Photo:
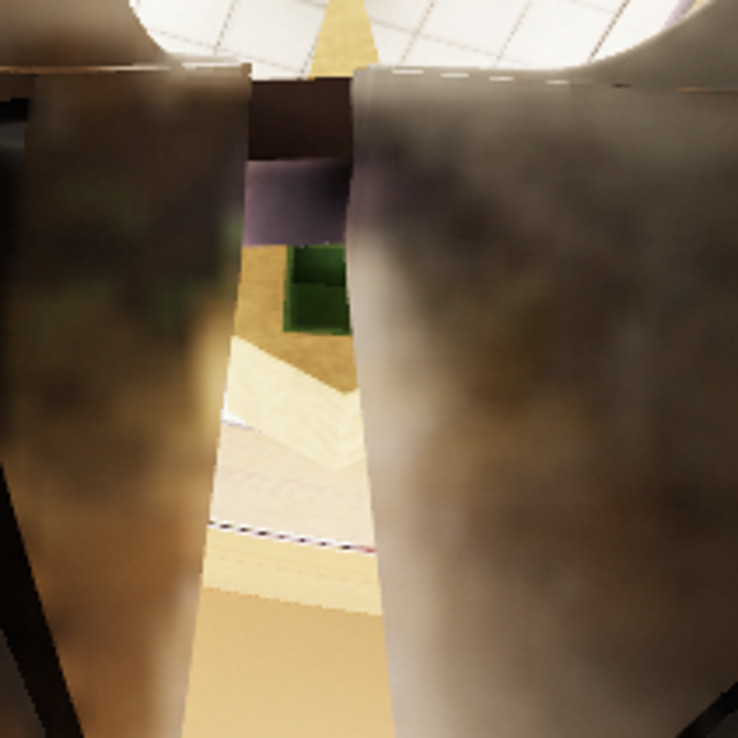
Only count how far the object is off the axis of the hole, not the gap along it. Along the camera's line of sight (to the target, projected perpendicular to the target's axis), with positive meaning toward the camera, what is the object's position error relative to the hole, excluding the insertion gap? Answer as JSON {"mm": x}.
{"mm": 3.9}

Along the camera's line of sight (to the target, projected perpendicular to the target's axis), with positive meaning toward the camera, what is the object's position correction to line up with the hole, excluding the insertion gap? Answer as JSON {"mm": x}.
{"mm": -3.9}

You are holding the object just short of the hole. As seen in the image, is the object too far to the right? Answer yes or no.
No

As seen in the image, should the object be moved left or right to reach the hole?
Right

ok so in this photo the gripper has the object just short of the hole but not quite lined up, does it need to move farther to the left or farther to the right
farther to the right

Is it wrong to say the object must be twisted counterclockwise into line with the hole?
Yes

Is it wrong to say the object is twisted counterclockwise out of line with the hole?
No

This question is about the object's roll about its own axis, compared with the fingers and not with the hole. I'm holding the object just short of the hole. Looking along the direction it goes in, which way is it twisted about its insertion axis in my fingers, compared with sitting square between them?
Counterclockwise

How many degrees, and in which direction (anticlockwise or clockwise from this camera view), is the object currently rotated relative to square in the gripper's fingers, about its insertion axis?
6°, anticlockwise
